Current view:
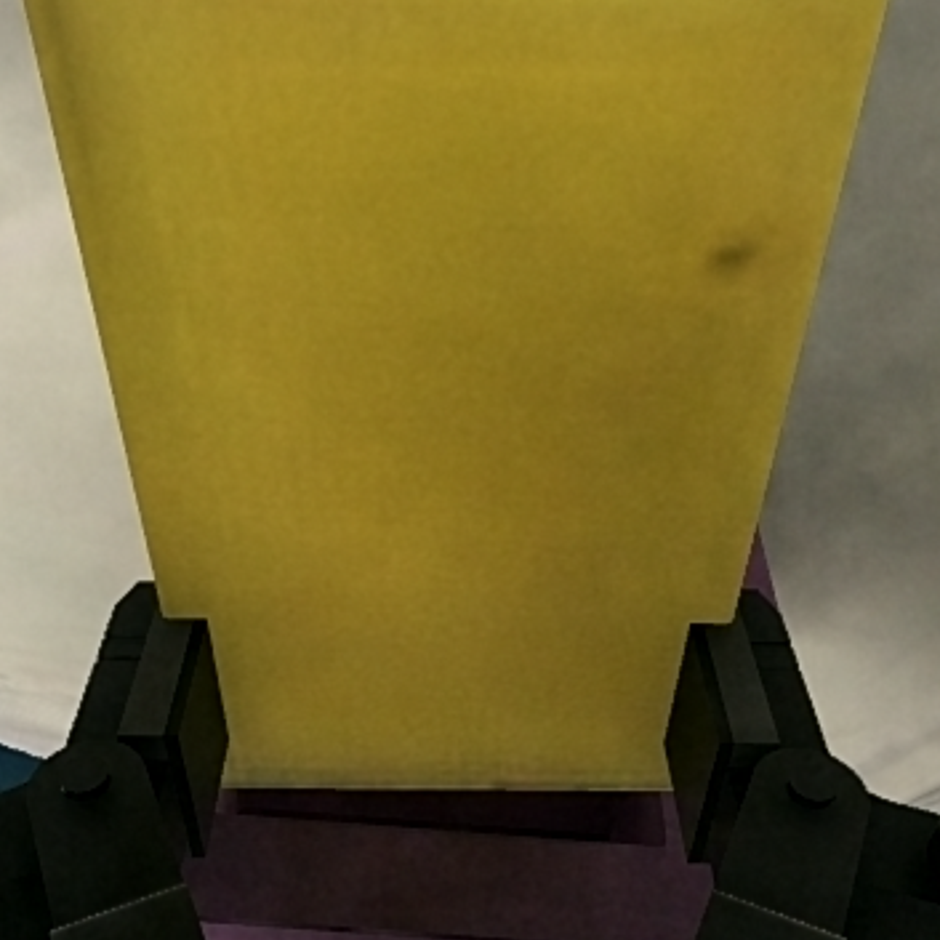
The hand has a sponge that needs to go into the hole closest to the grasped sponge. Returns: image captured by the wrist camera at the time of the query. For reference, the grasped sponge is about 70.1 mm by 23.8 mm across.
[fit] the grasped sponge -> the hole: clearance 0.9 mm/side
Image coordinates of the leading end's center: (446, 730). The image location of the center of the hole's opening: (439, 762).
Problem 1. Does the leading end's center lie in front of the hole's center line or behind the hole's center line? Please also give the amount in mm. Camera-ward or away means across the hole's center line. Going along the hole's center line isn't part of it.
3.9 mm in front
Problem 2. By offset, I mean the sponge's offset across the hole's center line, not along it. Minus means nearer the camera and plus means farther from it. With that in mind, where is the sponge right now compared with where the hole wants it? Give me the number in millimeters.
-3.9 mm
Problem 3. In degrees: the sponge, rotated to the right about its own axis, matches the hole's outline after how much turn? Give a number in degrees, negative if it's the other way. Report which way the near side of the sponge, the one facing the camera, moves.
-2
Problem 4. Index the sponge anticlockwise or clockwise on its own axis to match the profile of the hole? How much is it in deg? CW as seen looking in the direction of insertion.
2° clockwise
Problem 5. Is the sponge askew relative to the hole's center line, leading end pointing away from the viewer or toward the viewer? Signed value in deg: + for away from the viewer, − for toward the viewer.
-4
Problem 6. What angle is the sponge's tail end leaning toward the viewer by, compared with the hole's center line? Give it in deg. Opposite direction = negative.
-4
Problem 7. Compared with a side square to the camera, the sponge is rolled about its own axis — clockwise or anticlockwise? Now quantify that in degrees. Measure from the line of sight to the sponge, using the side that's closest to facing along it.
0°
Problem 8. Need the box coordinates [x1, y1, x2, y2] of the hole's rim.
[200, 683, 667, 847]
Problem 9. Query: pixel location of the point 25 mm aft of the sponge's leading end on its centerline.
(448, 605)
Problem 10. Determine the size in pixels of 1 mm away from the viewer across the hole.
5.0
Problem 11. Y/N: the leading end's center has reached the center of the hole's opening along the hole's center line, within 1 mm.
no
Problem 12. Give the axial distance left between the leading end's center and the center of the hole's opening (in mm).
13.4
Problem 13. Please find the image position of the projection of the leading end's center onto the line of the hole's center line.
(447, 709)
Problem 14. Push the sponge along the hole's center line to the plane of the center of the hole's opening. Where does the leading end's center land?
(438, 781)
